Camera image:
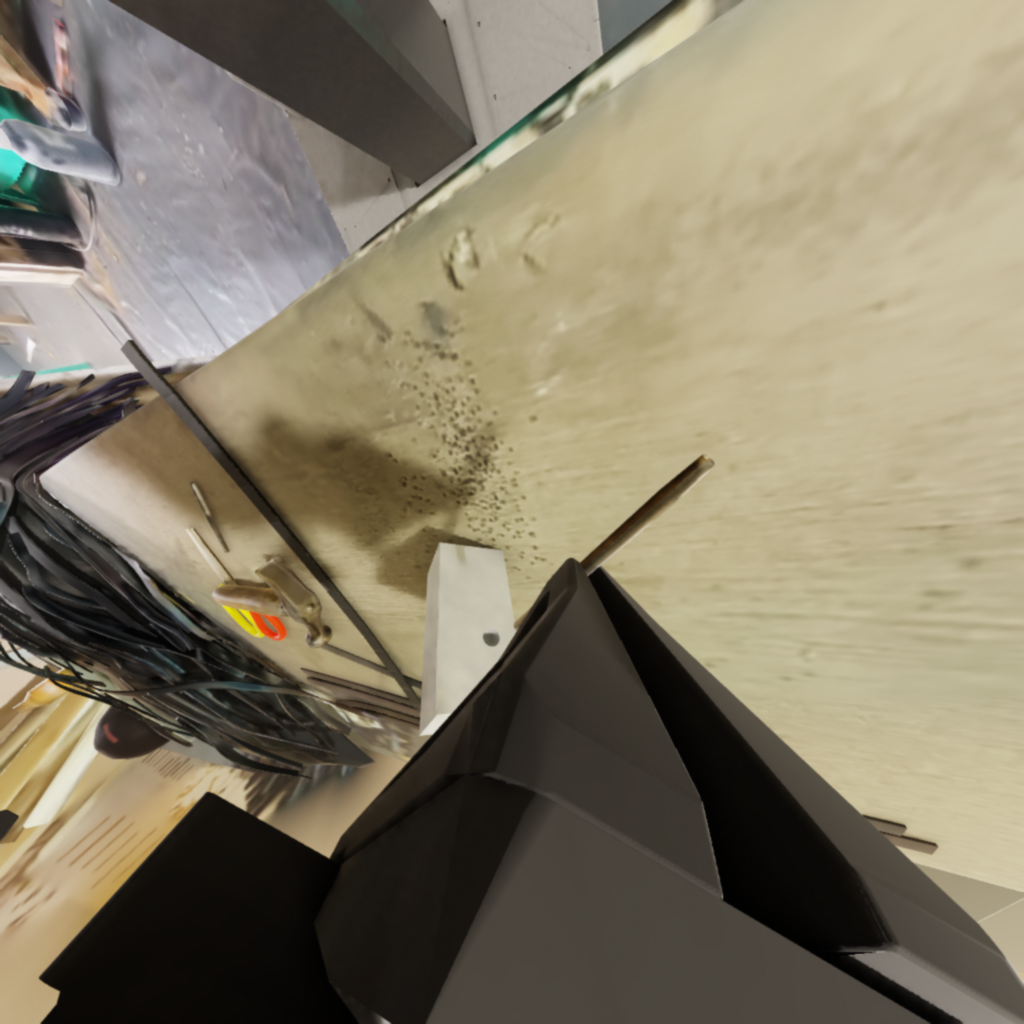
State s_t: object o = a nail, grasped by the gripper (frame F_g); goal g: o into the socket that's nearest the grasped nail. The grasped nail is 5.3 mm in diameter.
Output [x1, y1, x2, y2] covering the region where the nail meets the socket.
[460, 600, 570, 710]
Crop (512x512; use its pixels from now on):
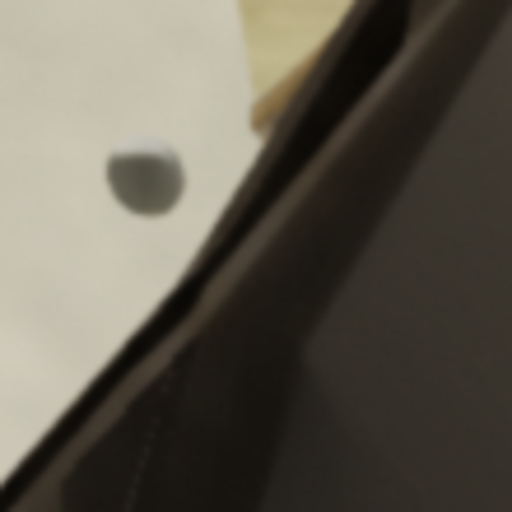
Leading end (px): (271, 124)
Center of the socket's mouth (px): (146, 174)
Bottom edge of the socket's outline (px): (143, 216)
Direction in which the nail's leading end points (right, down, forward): [-0.42, 0.63, 0.65]
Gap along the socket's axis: 32 mm
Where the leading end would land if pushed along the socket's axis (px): (154, 257)
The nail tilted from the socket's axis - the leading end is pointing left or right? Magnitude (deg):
Hard to tell from this view: somewhere between 40° left and 2° right. A closer look or another angle would help.
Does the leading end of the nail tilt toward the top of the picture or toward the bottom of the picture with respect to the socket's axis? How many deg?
Can't tell exactly from this view: somewhere between 13° up and 29° down. I'd look again from closer, or from another side.
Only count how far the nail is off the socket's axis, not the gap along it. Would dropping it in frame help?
No
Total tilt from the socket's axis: 4°
